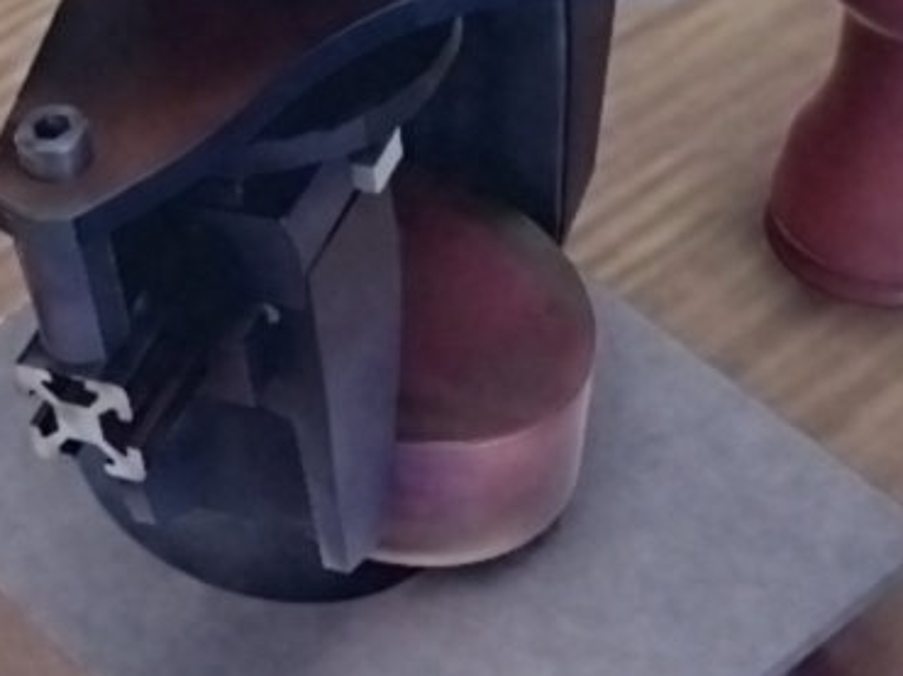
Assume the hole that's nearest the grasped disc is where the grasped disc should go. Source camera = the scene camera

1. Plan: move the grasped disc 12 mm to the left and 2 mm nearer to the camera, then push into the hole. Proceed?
Yes. It's already straight, so go ahead.
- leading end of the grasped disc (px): (385, 419)
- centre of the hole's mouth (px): (266, 438)
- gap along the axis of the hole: 2 mm
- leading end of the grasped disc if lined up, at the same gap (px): (266, 427)
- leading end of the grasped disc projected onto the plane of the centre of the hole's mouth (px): (384, 430)
